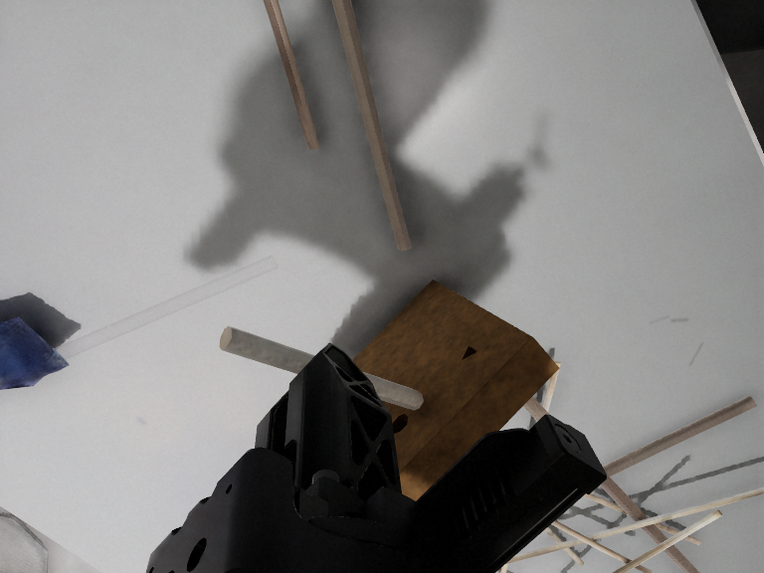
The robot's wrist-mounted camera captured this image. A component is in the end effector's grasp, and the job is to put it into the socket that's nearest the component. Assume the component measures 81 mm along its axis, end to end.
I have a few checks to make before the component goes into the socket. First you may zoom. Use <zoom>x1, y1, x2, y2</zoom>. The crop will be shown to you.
<zoom>360, 320, 480, 440</zoom>
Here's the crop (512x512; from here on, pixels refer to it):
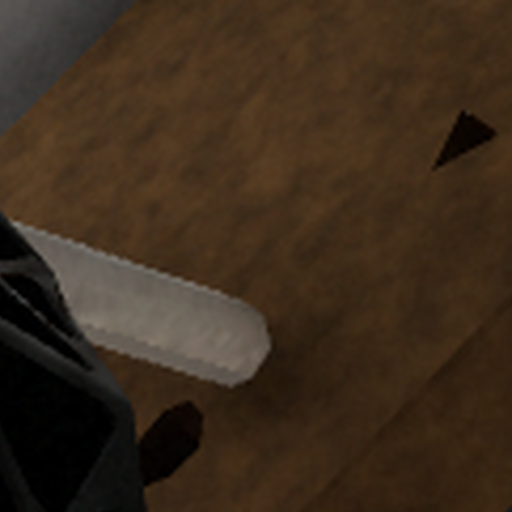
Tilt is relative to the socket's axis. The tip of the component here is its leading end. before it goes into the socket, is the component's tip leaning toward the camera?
no
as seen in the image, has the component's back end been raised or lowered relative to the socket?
it's been lowered.
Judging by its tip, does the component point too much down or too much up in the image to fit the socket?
up
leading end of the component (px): (239, 344)
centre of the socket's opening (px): (166, 443)
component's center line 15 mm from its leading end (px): (117, 304)
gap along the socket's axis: 1.9 mm
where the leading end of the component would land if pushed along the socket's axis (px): (253, 358)
